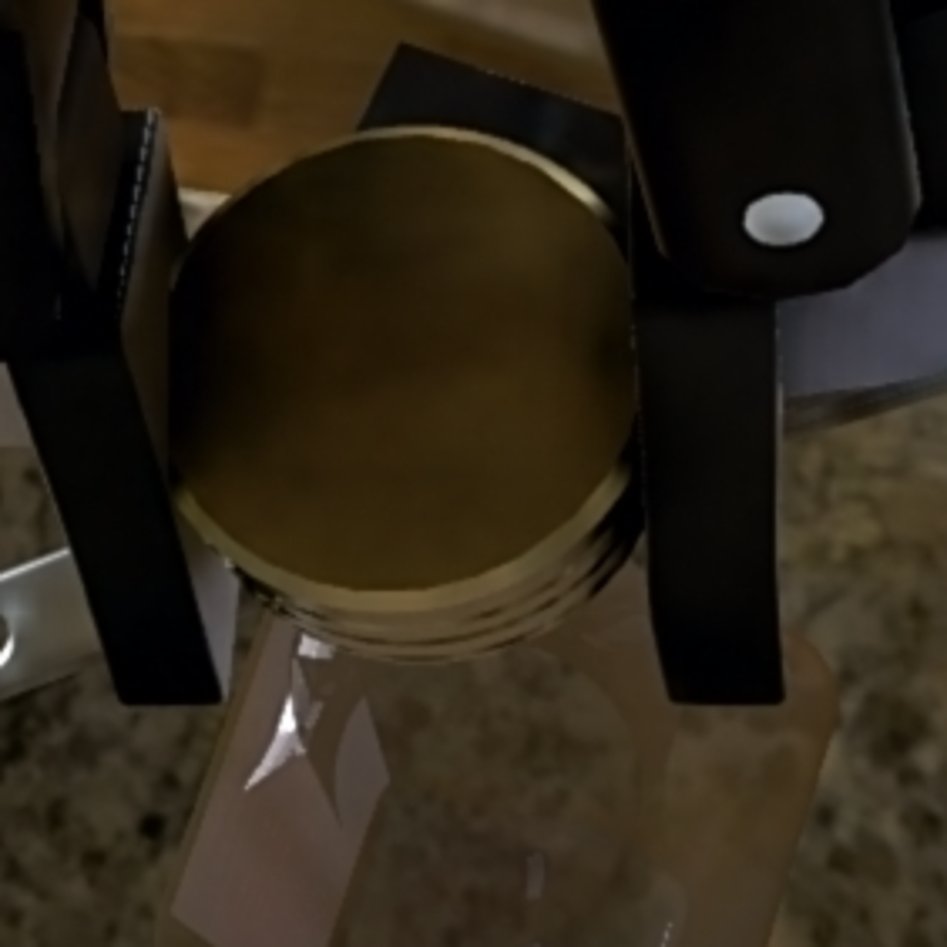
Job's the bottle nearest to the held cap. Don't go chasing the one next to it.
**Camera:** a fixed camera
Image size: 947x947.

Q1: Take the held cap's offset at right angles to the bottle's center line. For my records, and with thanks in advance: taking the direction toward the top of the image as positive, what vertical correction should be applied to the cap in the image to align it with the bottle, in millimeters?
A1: -16 mm
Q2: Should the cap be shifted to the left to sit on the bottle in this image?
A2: No
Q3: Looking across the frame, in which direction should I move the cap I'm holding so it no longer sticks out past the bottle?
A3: To the right.
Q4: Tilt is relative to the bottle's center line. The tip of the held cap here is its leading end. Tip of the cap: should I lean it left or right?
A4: Left.
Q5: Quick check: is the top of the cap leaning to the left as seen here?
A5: Yes.
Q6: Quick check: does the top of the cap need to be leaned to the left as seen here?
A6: No.
